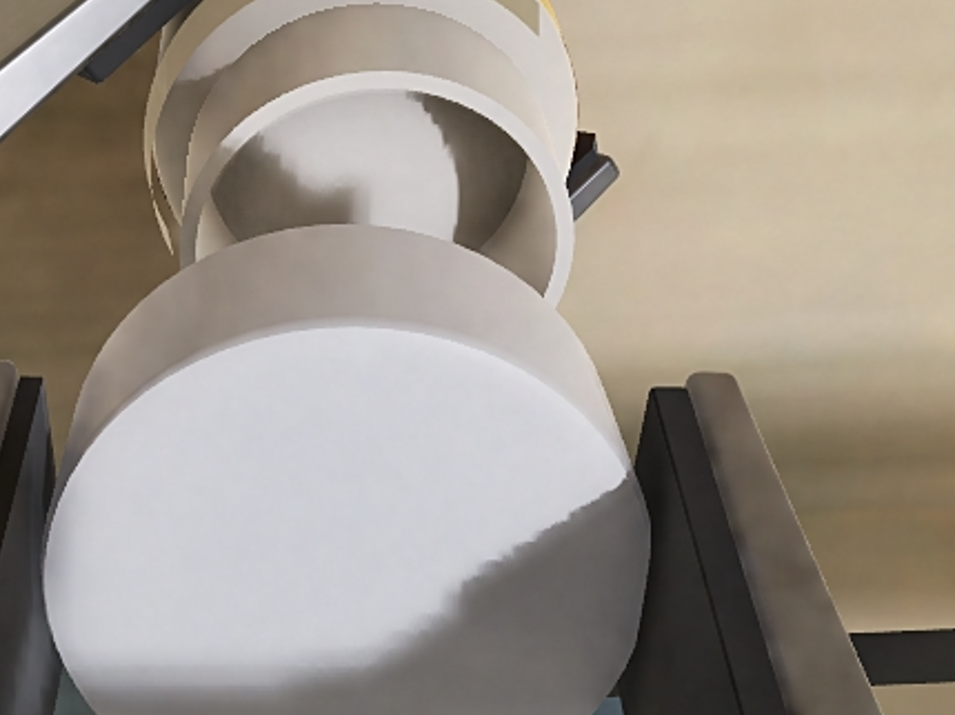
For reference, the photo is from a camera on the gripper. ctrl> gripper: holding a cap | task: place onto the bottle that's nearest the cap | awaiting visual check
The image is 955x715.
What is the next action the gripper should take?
Tilt the cap's back end 8° away from the viewer, pivoting on its leading end. Move the cap 5.1 mm to the right. Then slide it straight on.
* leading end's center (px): [340, 478]
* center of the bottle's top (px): [375, 257]
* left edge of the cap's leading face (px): [72, 495]
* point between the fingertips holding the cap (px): [345, 500]
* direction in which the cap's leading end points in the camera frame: [0.00, -0.52, 0.86]
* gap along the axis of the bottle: 40.4 mm
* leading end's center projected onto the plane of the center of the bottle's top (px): [332, 257]
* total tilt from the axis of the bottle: 8°
